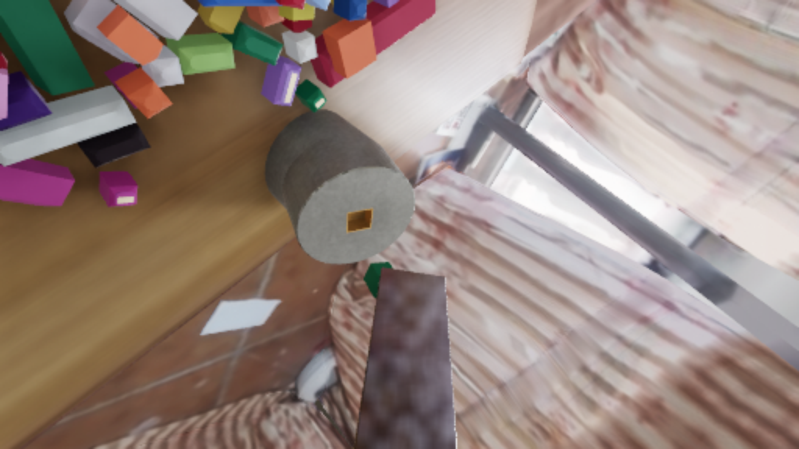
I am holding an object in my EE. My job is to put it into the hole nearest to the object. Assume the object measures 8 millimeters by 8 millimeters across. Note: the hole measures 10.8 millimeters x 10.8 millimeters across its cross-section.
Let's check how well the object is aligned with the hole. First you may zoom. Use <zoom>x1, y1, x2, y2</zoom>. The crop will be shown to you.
<zoom>300, 170, 460, 330</zoom>
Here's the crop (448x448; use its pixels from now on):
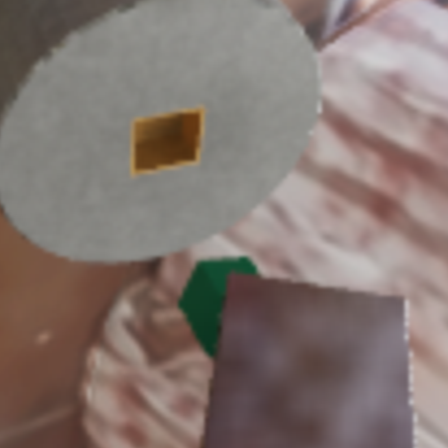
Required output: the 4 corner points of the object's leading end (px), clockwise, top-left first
(198, 259), (249, 256), (227, 300), (177, 304)
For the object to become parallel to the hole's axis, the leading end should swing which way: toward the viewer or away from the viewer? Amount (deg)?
Can't tell exactly from this view: somewhere between 7° toward and 21° away. A closer look or another angle would help.
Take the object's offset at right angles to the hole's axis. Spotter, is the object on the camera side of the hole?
Yes
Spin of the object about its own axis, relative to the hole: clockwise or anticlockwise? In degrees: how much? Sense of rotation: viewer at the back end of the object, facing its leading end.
Can't tell exactly from this view: somewhere between 35° clockwise and 6° clockwise. A closer look or another angle would help.
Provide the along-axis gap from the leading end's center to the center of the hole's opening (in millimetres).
32.3
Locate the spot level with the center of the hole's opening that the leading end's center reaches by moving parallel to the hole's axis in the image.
(133, 125)
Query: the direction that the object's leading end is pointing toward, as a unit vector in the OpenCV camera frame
[-0.47, -0.61, 0.64]
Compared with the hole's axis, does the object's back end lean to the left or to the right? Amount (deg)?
Can't tell exactly from this view: somewhere between 4° left and 24° right. I'd look again from closer, or from another side.
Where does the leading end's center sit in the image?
(213, 280)
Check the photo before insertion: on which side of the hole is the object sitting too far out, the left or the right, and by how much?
The left, 3.4 mm
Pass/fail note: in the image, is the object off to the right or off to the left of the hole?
Off to the left
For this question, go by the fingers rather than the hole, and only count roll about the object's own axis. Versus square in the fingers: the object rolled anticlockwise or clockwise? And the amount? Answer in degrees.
Unclear from this view: probably between 38° clockwise and 9° clockwise. I'd look again from closer, or from another side.
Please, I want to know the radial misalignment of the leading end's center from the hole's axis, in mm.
7.3
